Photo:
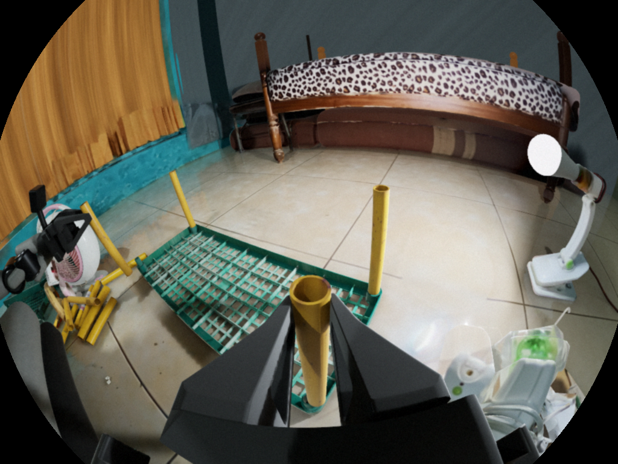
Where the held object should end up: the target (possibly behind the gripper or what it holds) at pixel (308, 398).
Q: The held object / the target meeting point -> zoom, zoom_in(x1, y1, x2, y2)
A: zoom_in(270, 350, 370, 450)
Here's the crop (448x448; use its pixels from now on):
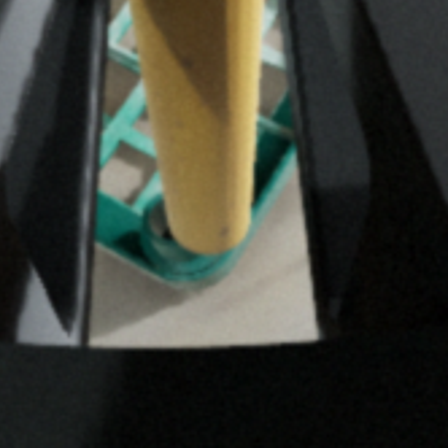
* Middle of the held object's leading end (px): (209,219)
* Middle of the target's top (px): (172,218)
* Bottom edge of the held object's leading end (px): (209,255)
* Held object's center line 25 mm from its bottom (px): (207,190)
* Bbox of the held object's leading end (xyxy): [168, 184, 249, 255]
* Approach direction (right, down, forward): [0.12, 0.82, 0.56]
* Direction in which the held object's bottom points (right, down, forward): [0.04, 0.86, 0.51]
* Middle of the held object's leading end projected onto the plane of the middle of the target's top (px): (210,222)
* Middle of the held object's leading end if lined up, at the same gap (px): (170,214)

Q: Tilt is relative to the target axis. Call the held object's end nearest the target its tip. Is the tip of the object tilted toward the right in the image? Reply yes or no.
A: no

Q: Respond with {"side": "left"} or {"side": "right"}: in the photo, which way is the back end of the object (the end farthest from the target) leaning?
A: {"side": "right"}

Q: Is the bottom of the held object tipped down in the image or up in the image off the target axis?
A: Down

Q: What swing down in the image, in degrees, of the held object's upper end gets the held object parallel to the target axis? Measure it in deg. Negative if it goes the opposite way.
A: 3

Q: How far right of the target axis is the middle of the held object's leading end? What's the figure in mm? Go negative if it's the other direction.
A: 9.3

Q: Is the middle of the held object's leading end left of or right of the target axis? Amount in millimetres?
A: Right, 9.3 mm

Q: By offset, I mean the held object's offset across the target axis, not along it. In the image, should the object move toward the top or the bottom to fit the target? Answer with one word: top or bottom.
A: top

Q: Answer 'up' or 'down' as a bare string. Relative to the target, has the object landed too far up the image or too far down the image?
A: down
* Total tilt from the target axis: 6°
